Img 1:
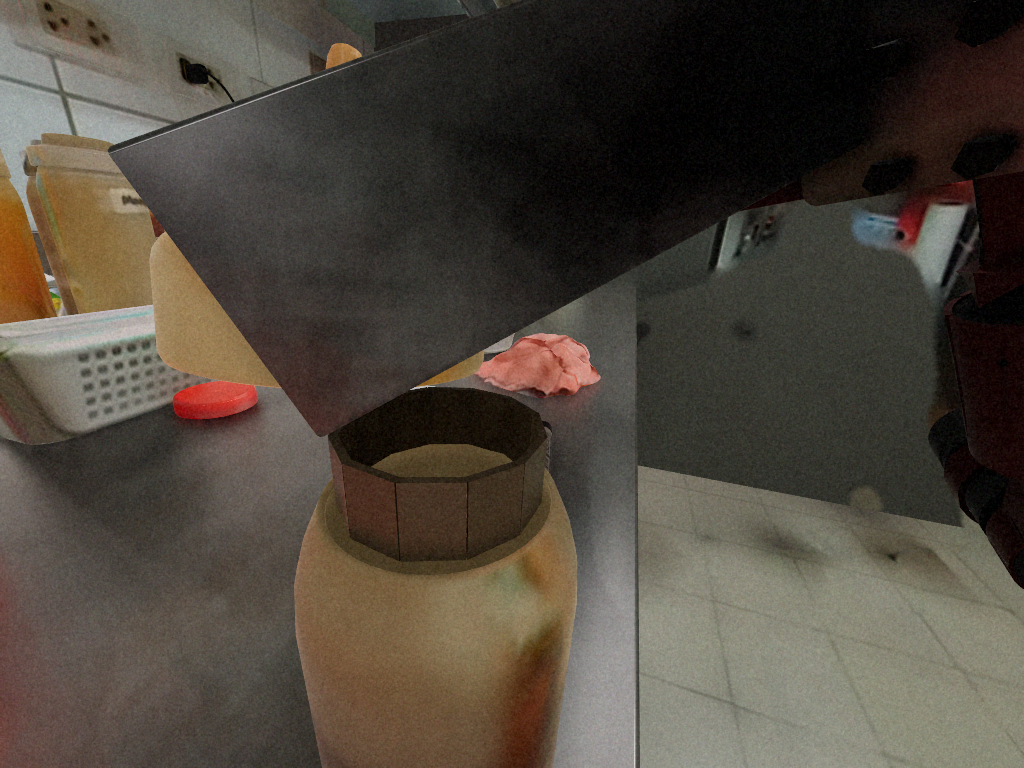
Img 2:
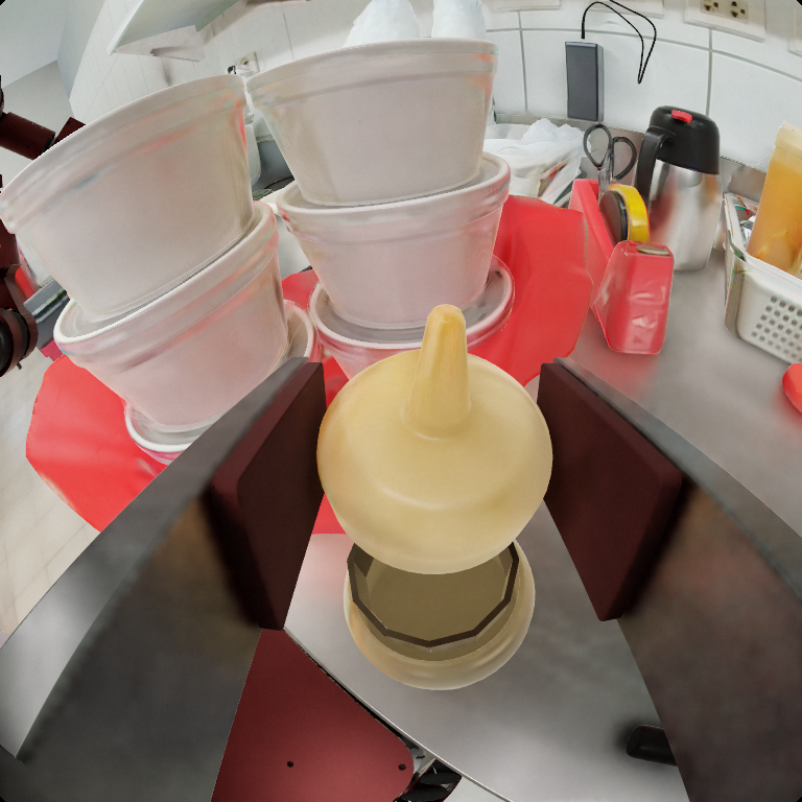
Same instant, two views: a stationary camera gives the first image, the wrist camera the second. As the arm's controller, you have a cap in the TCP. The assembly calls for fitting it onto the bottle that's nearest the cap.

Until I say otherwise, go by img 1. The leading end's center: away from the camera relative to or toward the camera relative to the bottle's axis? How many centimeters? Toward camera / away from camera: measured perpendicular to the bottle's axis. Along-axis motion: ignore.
0.00 cm
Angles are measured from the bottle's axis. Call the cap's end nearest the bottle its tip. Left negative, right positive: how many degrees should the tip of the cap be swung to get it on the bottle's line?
5°
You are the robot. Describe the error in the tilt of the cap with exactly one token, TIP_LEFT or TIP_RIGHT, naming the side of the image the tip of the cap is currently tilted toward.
TIP_LEFT
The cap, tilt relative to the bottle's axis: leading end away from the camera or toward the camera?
toward
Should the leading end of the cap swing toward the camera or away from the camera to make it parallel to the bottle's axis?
away
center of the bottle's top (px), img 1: (442, 423)
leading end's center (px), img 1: (344, 358)
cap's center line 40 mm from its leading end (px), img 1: (346, 58)
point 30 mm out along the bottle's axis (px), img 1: (441, 240)
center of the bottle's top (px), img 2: (431, 561)
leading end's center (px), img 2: (432, 472)
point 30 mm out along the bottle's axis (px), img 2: (416, 494)
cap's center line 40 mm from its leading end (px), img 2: (446, 318)
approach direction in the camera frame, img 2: [0.14, 0.67, 0.73]
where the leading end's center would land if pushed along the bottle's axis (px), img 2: (436, 500)
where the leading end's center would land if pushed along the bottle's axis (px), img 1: (351, 430)
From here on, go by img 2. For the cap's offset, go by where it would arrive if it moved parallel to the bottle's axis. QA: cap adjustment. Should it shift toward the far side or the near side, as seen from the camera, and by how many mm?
Near side, 14.5 mm
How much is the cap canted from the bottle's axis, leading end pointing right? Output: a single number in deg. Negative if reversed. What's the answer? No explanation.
-6
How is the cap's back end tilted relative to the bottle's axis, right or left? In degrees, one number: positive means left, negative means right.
-6
